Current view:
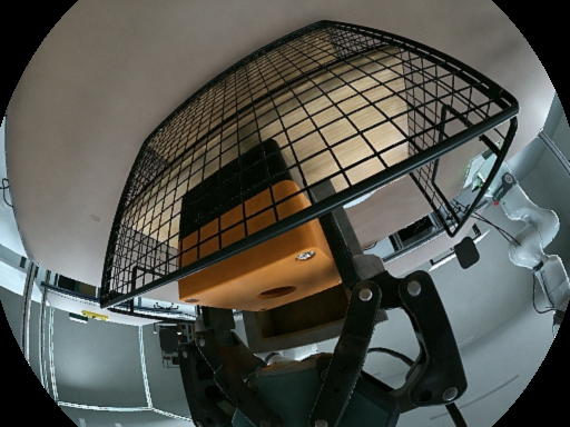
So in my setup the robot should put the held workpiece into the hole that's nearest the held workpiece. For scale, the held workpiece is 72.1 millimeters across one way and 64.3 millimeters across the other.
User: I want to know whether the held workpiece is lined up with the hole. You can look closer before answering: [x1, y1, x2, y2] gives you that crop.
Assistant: [180, 100, 440, 360]
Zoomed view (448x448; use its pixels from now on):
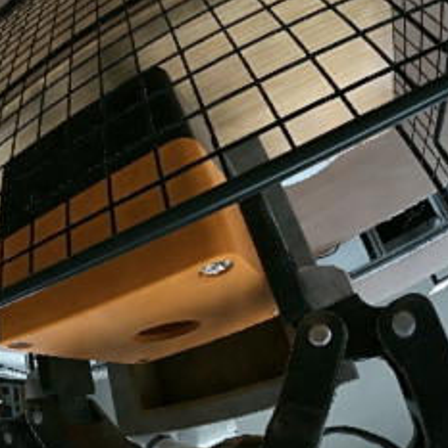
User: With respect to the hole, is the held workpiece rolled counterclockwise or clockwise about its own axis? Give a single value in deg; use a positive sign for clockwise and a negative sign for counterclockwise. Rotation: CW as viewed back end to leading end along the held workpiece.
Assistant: -2
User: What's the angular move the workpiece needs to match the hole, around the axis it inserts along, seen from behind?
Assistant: 2 degrees clockwise
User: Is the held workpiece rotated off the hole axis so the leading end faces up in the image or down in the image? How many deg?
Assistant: 0°
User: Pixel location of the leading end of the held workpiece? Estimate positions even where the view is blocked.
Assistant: (192, 271)
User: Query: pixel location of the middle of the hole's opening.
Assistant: (196, 324)
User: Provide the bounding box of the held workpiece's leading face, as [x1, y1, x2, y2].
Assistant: [117, 178, 293, 364]
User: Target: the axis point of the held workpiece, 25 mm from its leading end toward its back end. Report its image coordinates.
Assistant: (164, 254)
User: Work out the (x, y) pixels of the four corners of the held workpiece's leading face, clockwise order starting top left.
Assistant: (117, 239), (239, 178), (293, 309), (142, 364)
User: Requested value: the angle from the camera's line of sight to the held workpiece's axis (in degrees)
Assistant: 29
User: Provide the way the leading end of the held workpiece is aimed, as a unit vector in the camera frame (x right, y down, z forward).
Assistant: [0.45, 0.42, 0.79]
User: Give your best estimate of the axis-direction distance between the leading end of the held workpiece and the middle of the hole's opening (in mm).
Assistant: 17.7
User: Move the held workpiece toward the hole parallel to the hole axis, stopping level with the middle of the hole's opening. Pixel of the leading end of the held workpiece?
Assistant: (207, 279)
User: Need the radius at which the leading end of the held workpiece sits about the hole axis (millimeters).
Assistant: 22.2
